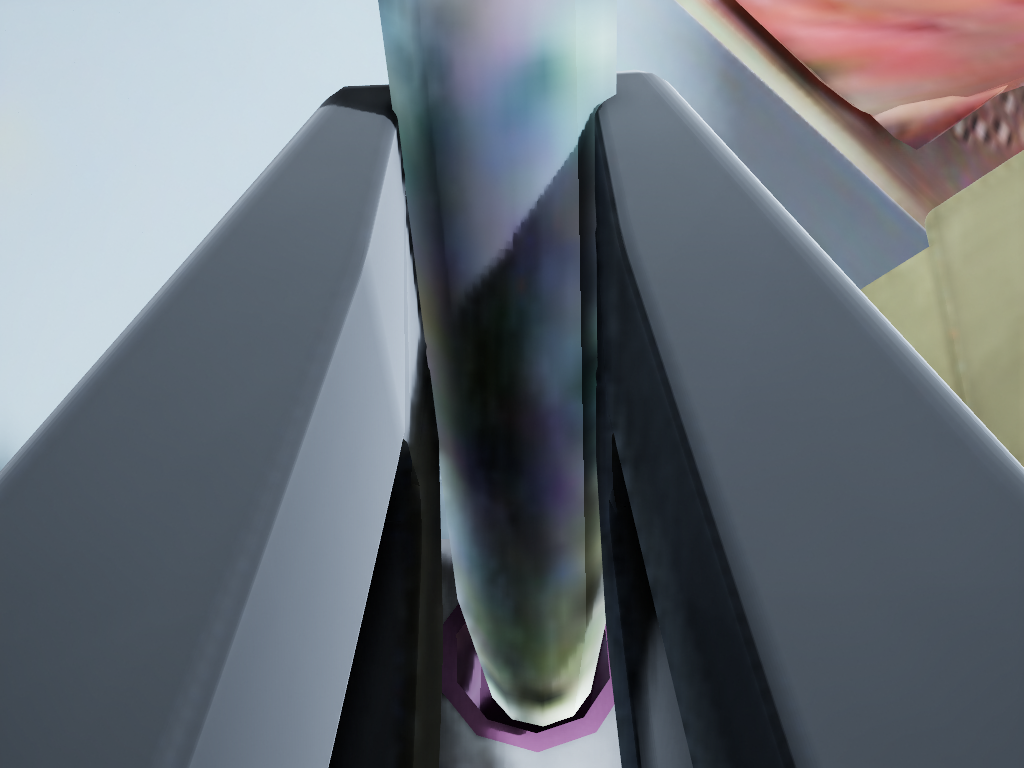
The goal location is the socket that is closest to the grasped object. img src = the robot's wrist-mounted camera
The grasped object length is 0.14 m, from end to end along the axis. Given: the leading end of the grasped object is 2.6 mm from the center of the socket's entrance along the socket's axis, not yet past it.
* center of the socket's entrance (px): [532, 654]
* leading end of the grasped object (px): [540, 679]
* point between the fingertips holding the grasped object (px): [504, 187]
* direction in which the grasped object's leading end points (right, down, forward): [0.05, 0.73, 0.68]
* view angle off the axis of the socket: 25.9°
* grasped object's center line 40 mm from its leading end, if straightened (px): [599, 221]
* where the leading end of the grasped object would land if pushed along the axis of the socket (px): [538, 696]
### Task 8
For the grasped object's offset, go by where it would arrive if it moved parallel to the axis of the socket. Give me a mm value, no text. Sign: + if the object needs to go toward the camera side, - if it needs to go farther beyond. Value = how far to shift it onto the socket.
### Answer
-3
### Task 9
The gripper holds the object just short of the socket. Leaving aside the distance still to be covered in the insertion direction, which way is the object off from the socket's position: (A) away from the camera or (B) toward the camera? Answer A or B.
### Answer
B
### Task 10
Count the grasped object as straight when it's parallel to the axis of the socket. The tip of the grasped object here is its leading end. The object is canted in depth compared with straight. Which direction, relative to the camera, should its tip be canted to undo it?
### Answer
Away from the camera
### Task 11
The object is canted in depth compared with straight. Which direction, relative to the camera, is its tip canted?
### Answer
Toward the camera
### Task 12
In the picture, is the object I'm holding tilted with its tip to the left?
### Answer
No
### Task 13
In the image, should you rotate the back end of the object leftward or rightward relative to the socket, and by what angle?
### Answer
Rightward, 6.1°
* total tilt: 10.2°
